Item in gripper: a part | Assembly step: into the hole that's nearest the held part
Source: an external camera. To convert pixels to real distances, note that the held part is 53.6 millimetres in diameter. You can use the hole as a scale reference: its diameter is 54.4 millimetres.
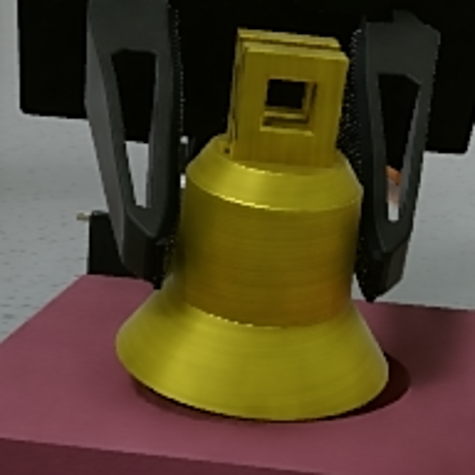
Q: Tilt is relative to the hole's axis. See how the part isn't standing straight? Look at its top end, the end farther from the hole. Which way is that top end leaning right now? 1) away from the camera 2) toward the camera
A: 2

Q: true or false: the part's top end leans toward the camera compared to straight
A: true

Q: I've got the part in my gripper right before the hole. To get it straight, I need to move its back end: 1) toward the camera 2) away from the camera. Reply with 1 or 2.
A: 2

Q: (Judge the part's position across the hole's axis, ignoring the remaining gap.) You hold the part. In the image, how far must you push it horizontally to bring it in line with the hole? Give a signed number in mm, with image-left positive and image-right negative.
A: -4 mm

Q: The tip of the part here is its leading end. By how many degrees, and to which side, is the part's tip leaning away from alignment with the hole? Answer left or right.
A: 4.7 degrees, left

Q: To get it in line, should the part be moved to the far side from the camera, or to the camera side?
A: To the far side from the camera, 3 mm.

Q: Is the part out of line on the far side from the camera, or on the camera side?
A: On the camera side, 3 mm.

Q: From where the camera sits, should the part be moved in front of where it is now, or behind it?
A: behind
